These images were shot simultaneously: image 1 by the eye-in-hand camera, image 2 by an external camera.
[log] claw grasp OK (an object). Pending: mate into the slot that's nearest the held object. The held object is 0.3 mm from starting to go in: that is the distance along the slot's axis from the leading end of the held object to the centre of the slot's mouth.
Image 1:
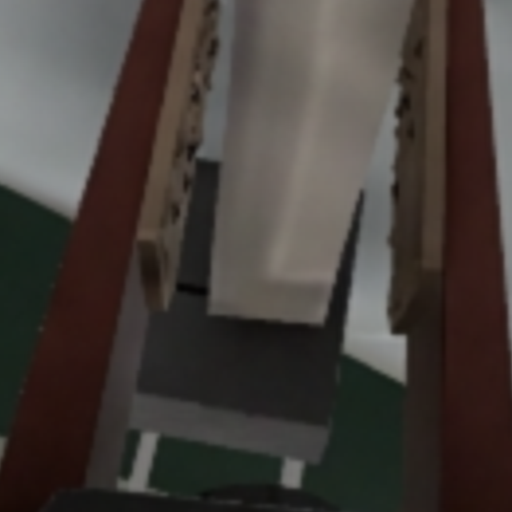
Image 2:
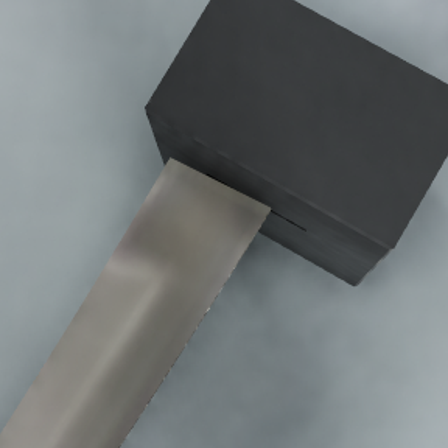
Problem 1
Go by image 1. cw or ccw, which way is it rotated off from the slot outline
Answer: ccw
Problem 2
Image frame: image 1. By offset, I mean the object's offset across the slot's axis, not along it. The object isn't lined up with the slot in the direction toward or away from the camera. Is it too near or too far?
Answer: Too near
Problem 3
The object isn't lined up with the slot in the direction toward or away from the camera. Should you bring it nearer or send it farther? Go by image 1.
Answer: Farther
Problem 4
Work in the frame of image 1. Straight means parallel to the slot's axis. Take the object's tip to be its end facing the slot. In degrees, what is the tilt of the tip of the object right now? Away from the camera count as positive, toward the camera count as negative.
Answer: -2°
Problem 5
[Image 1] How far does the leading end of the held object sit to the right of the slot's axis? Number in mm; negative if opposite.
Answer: +7.8
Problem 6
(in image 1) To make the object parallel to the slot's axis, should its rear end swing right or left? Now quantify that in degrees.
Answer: left, 1°
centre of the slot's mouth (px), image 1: [231, 296]
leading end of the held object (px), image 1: [266, 317]
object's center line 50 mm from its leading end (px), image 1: [279, 217]
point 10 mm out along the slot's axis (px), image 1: [231, 280]
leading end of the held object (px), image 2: [221, 180]
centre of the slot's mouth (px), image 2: [255, 202]
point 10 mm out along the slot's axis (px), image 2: [232, 241]
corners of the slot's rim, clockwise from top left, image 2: [205, 172], [306, 230], [306, 231], [206, 174]
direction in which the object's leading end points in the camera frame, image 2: [0.51, -0.86, 0.03]
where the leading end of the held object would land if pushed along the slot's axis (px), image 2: [222, 179]
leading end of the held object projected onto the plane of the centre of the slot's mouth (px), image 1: [266, 317]
